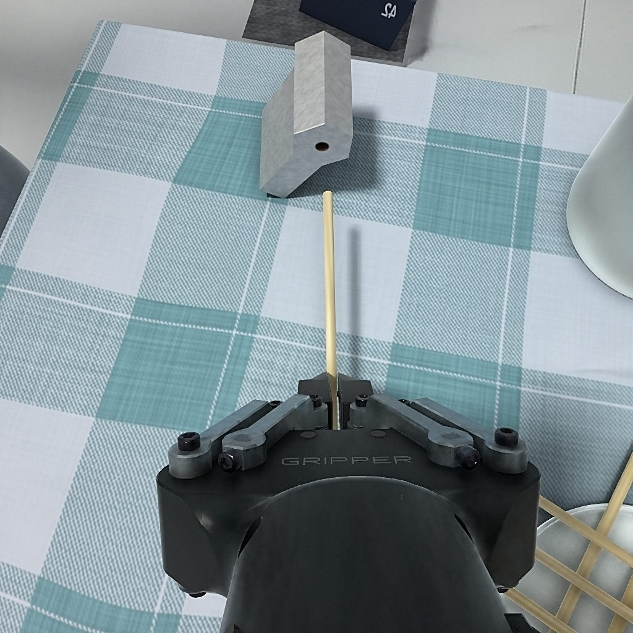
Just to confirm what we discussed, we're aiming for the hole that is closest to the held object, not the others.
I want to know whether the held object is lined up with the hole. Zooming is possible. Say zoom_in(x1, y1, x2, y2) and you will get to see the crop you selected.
zoom_in(250, 120, 380, 250)
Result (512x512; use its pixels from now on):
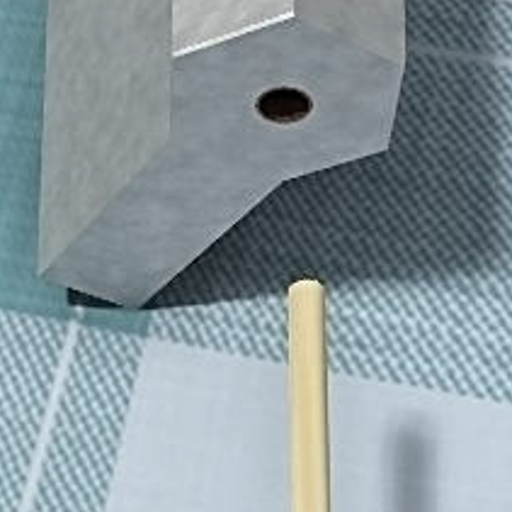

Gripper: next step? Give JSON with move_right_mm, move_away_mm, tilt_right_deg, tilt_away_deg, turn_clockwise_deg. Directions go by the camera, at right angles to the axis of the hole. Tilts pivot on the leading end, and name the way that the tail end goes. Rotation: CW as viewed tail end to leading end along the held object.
{"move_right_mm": -2.8, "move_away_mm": -4.6, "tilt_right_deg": -1, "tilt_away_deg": -5, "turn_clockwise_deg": 0}
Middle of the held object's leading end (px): [306, 286]
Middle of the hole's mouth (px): [284, 105]
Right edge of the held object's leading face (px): [325, 286]
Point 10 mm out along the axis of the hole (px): [284, 168]
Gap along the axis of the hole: 25.1 mm
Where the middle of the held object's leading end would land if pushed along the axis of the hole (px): [305, 126]
